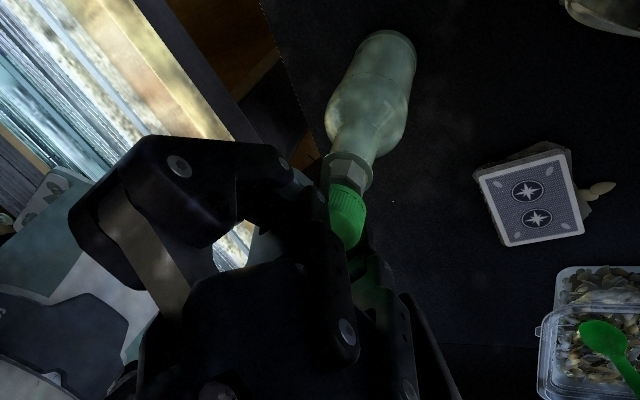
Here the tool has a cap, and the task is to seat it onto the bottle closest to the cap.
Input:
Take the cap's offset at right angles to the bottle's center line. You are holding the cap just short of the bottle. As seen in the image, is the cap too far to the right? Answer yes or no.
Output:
Yes
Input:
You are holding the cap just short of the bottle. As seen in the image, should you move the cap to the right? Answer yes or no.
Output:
No
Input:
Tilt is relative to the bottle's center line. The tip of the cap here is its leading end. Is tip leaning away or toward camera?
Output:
away
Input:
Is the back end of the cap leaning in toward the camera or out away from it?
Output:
toward
